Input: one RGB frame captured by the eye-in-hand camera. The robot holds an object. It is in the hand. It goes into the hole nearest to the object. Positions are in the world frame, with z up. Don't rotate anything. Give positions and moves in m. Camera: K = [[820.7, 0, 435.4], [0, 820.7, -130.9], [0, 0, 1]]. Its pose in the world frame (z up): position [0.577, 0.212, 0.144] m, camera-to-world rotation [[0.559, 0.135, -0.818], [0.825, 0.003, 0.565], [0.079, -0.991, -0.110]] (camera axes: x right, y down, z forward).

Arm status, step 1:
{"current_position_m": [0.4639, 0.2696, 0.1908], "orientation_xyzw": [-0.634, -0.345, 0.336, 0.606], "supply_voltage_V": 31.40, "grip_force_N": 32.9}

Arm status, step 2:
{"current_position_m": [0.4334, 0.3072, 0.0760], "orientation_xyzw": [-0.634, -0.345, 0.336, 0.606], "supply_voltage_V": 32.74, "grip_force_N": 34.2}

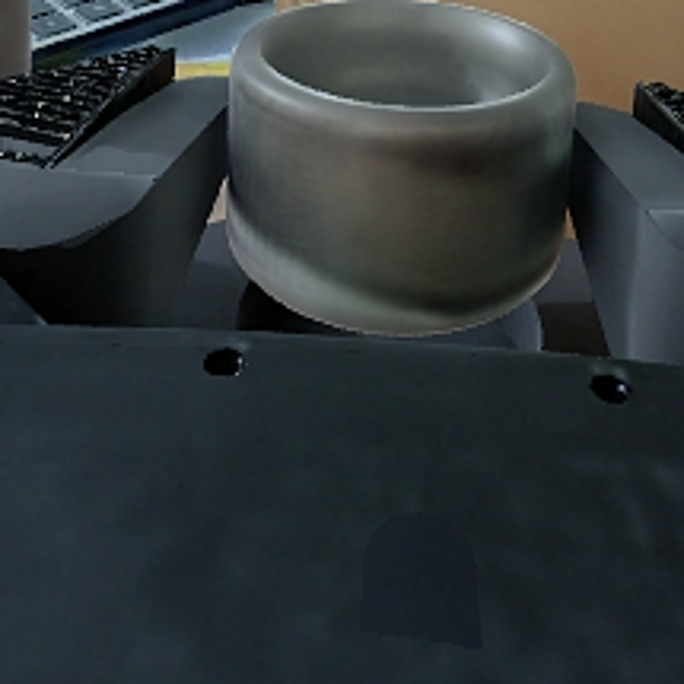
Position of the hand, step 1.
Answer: [0.4639, 0.2696, 0.1908]
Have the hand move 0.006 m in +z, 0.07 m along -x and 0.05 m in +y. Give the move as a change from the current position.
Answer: [-0.0700, 0.0500, 0.0060]
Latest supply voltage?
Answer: 32.74 V
